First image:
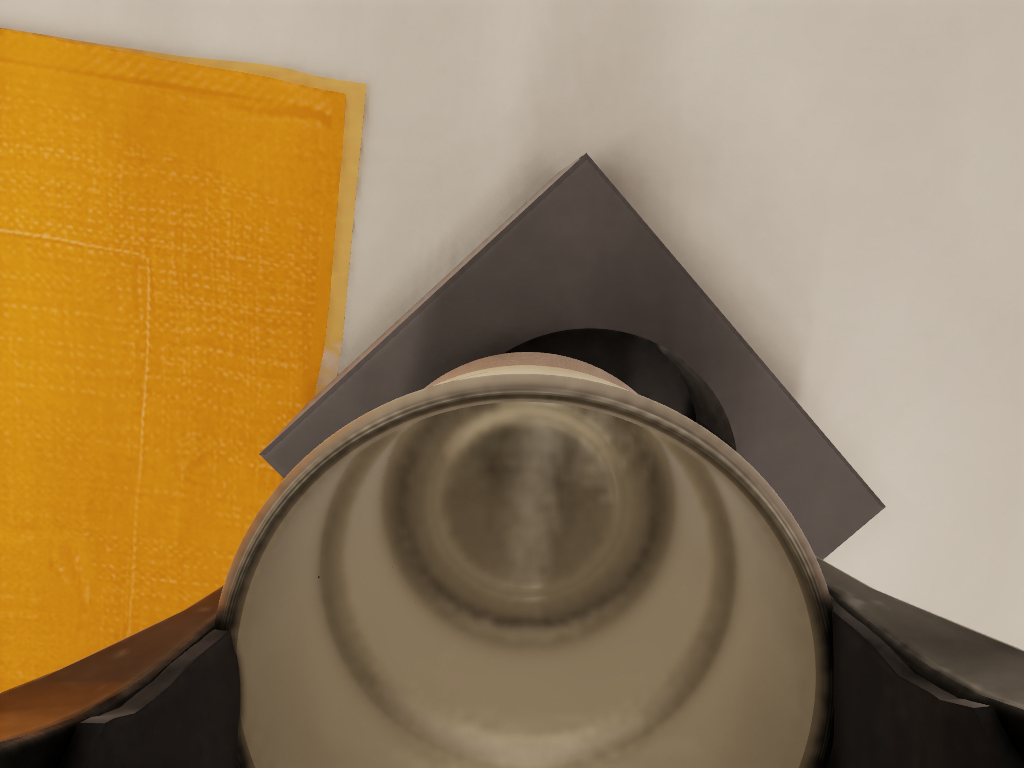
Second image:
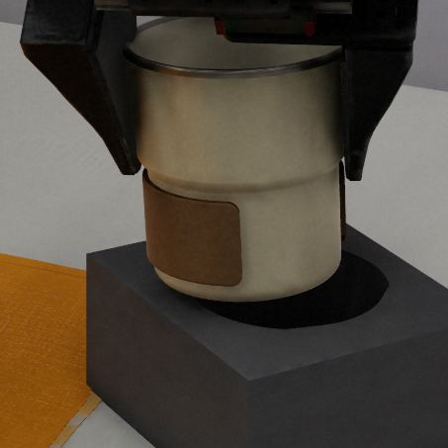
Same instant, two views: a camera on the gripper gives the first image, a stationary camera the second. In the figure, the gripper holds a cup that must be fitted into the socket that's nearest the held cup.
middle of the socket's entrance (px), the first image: [586, 482]
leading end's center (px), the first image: [527, 501]
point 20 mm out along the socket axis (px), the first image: [600, 510]
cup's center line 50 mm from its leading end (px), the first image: [525, 585]
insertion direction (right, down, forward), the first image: [-0.06, -0.18, 0.98]
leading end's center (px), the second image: [247, 270]
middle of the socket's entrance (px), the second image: [288, 283]
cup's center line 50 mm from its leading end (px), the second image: [242, 134]
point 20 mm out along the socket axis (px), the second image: [290, 231]
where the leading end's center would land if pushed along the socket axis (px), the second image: [247, 282]
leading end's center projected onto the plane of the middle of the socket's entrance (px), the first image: [525, 494]
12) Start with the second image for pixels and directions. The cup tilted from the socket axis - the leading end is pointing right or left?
right
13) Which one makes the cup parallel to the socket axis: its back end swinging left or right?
right
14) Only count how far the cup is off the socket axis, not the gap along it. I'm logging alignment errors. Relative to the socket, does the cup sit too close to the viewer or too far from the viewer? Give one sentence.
It sits too close to the viewer.
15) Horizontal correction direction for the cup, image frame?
right
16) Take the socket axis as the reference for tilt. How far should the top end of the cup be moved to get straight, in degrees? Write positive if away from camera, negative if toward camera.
-3°
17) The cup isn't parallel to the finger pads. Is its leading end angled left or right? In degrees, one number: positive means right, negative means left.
+1
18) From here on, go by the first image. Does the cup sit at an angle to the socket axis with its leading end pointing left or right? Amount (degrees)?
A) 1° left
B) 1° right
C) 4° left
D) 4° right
D
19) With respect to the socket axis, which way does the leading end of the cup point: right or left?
right
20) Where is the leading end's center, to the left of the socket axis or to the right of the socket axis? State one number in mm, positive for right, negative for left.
-14
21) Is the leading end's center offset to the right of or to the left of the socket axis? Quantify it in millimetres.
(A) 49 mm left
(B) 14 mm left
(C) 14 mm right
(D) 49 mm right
B
